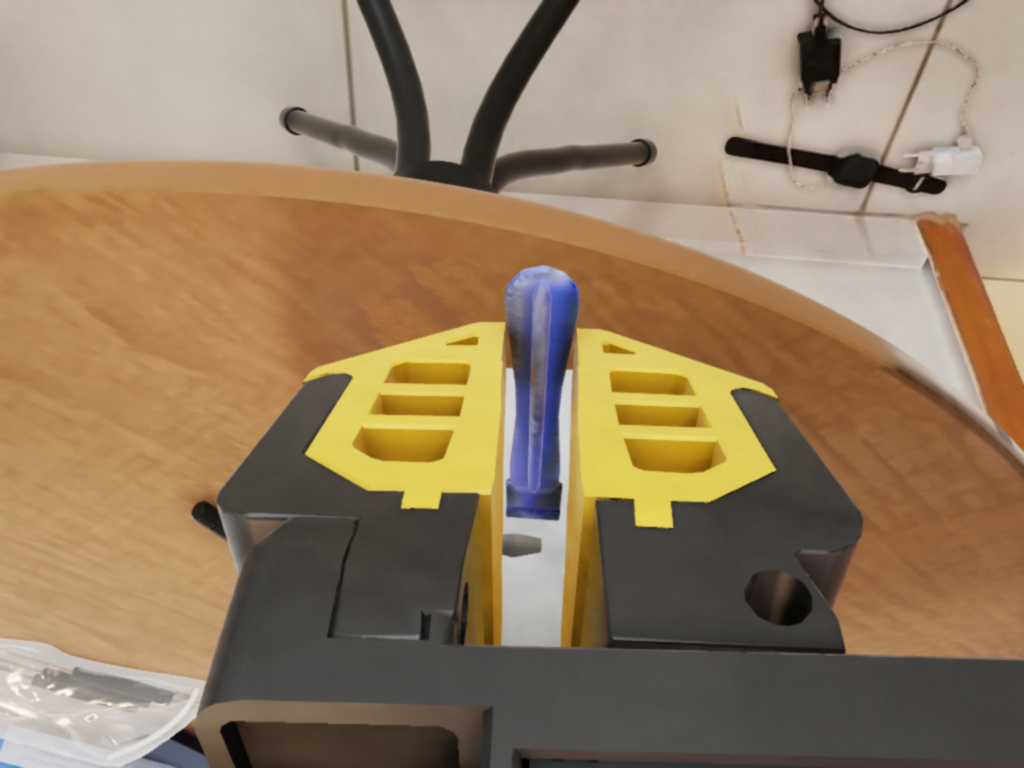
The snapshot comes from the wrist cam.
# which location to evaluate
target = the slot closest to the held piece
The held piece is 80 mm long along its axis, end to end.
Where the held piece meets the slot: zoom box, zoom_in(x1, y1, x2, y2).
zoom_in(370, 290, 700, 620)
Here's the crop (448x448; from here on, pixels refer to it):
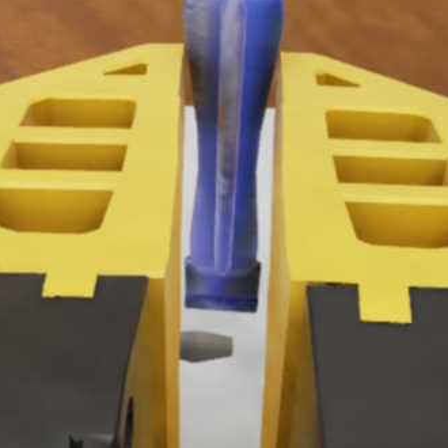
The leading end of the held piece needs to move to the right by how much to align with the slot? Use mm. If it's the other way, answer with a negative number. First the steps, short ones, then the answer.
Leading end at [221, 302], slot at [195, 346]
Gap along the axis ≈ 17.6 mm
Pushed straight in, it lands at [220, 361]
Its miss has a component of 25.3 px to the right
Scale that way ≈ 6.0 px/mm
Offset = 25.3 / 6.0 = 4.2 mm
Answer: -4.2
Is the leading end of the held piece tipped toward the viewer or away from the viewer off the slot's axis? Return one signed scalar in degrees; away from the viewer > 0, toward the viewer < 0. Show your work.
Leading end at [221, 302]
50 mm back along its center line: [228, 134]
If it were straight, that would be at [223, 84]
The difference has a component of 46.8 px toward the viewer
At about 5.99 px/mm, that's 46.8 / 5.99 = 7.8 mm
Its back end leans asin(7.8 / 50) = 9° that way, so its leading end points away from the viewer
Answer: +9
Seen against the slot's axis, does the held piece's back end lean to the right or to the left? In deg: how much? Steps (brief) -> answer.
Leading end at [221, 302]
50 mm back along its center line: [228, 134]
If it were straight, that would be at [223, 84]
The difference has a component of 4.5 px to the right
At about 8.03 px/mm, that's 4.5 / 8.03 = 0.6 mm
Its back end leans asin(0.6 / 50) = 1° that way, so its leading end points to the left
Answer: 1° right
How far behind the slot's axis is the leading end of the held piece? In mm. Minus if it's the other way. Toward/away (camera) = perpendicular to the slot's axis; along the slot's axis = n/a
-2.8
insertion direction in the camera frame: [0.01, 0.66, 0.76]
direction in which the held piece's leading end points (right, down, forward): [0.00, 0.53, 0.85]
